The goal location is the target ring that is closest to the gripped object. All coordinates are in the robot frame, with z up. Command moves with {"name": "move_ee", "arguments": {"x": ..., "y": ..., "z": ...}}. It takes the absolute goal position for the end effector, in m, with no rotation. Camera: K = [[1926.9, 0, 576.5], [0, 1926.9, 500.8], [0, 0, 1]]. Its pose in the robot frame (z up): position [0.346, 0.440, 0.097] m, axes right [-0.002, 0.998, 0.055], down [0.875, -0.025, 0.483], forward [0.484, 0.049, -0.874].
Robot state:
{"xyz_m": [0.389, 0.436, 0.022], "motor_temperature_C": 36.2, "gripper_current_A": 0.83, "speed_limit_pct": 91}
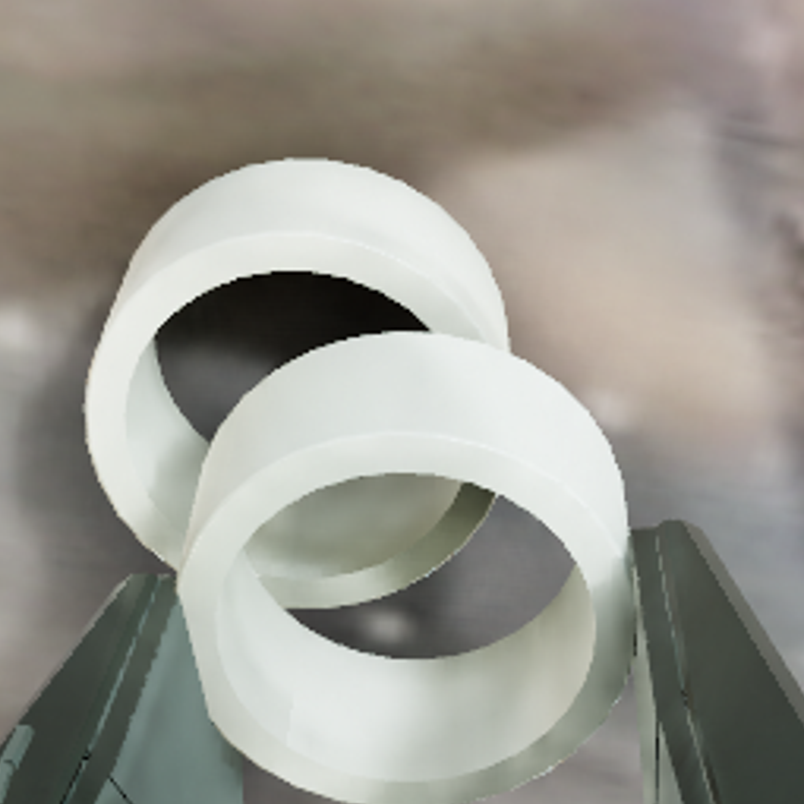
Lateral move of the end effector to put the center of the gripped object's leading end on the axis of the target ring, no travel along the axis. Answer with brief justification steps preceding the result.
Now at [0.389, 0.436, 0.022]
Move by [-0.004, -0.005, 0.000]
x: 0.389 - 0.004 = 0.385
y: 0.436 - 0.005 = 0.431
z: 0.022 + 0.000 = 0.022
Answer: {"name": "move_ee", "arguments": {"x": 0.385, "y": 0.431, "z": 0.022}}
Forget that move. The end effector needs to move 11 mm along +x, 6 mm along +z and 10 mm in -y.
{"name": "move_ee", "arguments": {"x": 0.400, "y": 0.426, "z": 0.028}}
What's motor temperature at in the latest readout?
36.2 C
